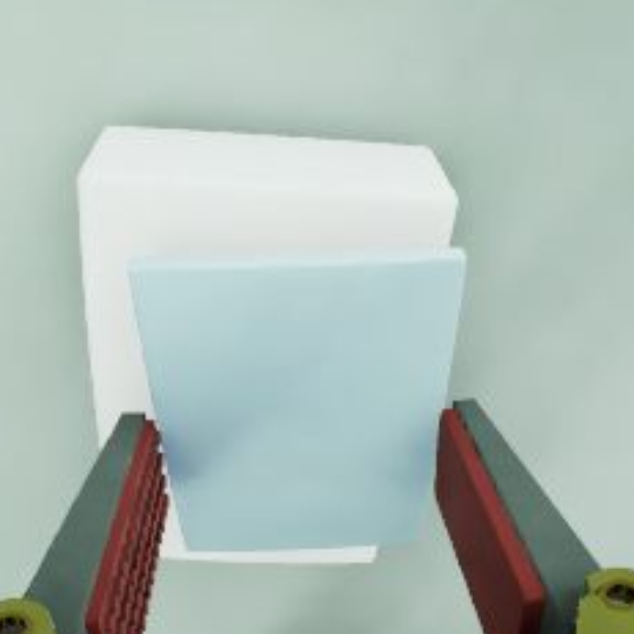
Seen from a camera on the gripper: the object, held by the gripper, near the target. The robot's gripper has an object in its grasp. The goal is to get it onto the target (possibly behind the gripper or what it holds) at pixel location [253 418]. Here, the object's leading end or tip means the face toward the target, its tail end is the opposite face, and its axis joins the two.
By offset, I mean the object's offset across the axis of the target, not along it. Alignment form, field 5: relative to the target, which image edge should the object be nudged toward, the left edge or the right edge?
Left edge

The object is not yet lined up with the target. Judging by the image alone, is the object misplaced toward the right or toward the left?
Toward the right

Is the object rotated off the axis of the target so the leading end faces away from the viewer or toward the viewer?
Toward

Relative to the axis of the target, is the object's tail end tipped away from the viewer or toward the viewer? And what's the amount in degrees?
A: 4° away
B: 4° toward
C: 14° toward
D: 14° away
A

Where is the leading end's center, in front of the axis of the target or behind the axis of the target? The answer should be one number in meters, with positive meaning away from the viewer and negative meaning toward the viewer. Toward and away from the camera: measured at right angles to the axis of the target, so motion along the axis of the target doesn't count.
-0.001

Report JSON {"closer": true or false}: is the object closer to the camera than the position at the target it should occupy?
{"closer": true}

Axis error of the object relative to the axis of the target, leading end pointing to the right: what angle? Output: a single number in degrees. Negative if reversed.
0

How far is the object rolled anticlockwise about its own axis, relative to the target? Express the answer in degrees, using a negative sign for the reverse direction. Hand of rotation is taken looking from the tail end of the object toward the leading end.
6

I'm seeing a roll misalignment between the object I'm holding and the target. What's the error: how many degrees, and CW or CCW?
6° CCW
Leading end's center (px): [300, 425]
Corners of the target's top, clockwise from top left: [74, 172], [462, 196], [374, 565], [114, 556]
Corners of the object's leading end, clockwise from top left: [129, 254], [463, 245], [416, 531], [186, 540]
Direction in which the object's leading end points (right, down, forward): [-0.07, -0.49, 0.87]
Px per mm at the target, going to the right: 4.9
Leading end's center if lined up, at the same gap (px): [253, 430]
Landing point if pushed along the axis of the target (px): [299, 413]
